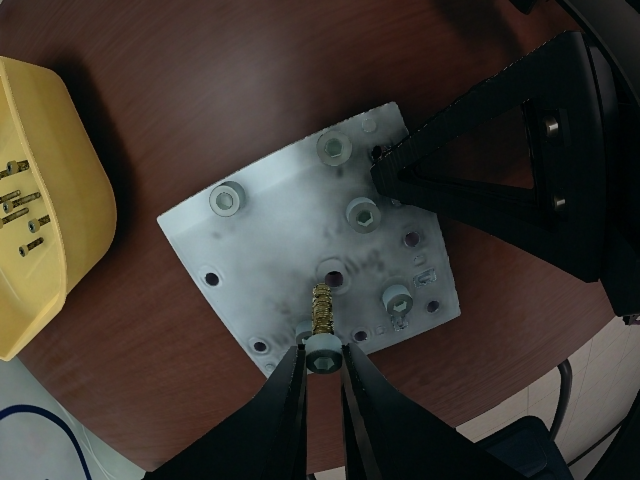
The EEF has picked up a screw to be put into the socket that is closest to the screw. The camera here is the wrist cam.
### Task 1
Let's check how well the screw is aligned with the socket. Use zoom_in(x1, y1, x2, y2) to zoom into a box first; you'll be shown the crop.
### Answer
zoom_in(260, 240, 360, 340)
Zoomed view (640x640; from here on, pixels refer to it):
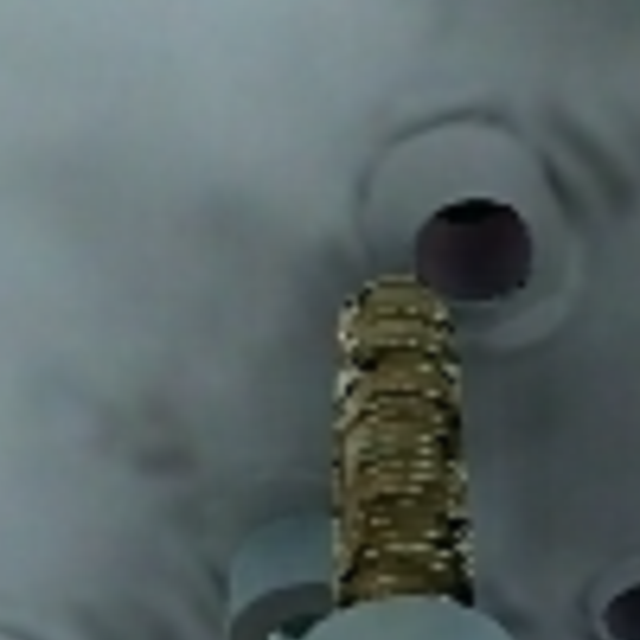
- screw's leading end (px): [398, 312]
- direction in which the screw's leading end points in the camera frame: [-0.01, -0.40, 0.92]
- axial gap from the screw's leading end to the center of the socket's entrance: 1.6 mm
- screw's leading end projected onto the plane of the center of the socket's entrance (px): [397, 300]
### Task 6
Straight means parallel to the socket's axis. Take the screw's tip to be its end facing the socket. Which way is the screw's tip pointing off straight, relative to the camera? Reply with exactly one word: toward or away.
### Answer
toward
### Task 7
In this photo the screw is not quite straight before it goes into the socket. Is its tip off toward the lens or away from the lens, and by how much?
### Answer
Toward the lens, 2°
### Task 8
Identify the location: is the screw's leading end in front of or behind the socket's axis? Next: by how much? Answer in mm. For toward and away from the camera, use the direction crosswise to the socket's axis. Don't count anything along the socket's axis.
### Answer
behind, 3.1 mm
